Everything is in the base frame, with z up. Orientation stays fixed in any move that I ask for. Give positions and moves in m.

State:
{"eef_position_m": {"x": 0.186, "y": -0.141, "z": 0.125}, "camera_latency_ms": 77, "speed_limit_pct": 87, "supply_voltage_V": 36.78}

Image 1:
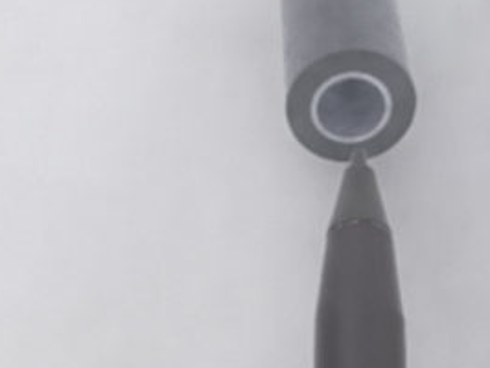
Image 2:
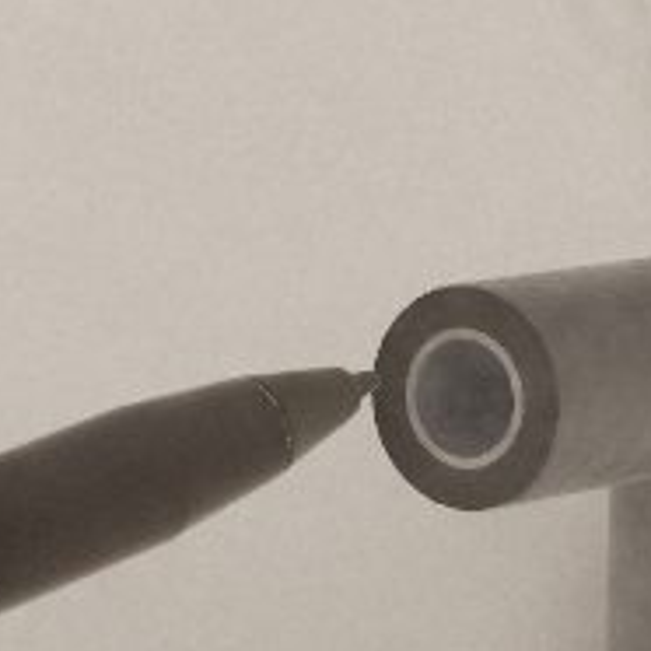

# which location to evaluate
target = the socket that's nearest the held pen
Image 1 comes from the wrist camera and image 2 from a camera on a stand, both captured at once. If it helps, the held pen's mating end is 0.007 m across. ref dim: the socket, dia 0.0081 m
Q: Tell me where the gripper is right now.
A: {"x": 0.186, "y": -0.141, "z": 0.125}
